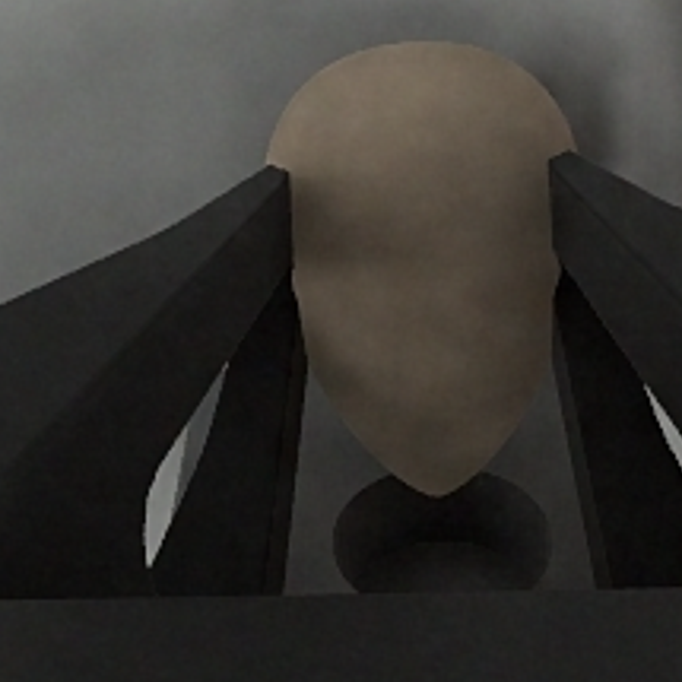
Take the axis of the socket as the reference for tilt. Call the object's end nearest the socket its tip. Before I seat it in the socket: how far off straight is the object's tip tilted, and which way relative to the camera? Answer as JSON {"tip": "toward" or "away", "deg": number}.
{"tip": "toward", "deg": 11}
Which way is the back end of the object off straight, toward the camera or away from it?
Away from the camera, by 11°.
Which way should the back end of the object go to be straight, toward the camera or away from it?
Toward the camera, by 11°.
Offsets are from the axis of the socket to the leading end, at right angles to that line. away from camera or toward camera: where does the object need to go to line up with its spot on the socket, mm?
toward camera, 5.5 mm
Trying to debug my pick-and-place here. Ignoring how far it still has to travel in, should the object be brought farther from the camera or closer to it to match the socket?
Closer
